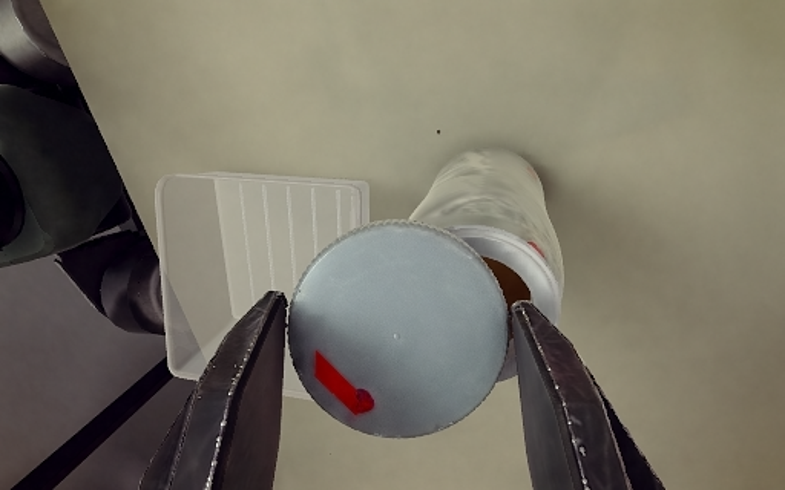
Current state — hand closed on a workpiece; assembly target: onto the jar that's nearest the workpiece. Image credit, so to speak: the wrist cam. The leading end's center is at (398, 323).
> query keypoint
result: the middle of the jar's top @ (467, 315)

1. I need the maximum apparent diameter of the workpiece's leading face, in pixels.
211 px
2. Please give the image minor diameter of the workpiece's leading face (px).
203 px
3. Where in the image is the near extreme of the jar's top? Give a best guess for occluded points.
(492, 238)
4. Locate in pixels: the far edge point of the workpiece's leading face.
(374, 420)
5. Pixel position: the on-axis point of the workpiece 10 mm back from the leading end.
(396, 337)
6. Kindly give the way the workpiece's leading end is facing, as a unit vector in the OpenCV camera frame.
[0.05, -0.12, 0.99]
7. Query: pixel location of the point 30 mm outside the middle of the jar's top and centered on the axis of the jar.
(455, 390)
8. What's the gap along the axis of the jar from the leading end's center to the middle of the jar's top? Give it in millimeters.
11 mm
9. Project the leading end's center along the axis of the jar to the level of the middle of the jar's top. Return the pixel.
(407, 303)
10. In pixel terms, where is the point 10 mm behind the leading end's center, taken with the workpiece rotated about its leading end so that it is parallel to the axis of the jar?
(388, 347)
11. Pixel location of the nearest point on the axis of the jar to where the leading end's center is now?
(463, 337)
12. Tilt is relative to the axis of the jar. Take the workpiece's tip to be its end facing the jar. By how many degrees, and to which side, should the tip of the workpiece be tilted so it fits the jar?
6° to the right
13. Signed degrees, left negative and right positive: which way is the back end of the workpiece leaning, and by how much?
+6°
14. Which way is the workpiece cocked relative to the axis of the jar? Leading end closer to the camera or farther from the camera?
Farther
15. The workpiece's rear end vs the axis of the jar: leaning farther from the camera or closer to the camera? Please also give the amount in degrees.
Closer, 16 degrees
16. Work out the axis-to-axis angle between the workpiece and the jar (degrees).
18 degrees
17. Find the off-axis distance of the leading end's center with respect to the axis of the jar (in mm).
16 mm
